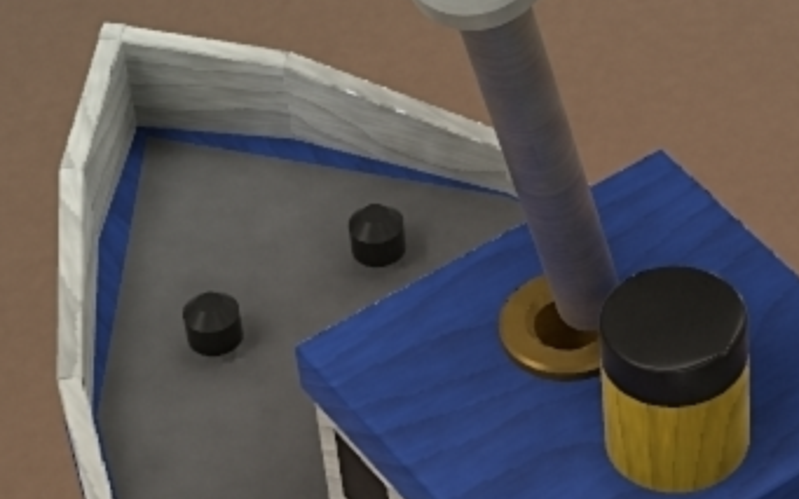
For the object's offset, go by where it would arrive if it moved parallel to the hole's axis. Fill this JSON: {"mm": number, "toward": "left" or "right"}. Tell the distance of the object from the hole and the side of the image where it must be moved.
{"mm": 3.0, "toward": "left"}
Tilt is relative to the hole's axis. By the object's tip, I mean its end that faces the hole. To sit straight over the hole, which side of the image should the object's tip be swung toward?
Left
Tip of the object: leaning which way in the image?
Right
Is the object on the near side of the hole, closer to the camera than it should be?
Yes
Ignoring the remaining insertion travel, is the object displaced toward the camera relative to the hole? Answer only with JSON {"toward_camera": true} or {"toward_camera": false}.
{"toward_camera": true}
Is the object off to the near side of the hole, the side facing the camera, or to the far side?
near
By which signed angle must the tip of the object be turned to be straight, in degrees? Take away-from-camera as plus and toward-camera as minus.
-13.9°
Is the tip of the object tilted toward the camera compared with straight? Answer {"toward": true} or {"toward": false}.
{"toward": false}
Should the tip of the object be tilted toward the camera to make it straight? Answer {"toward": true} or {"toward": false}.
{"toward": true}
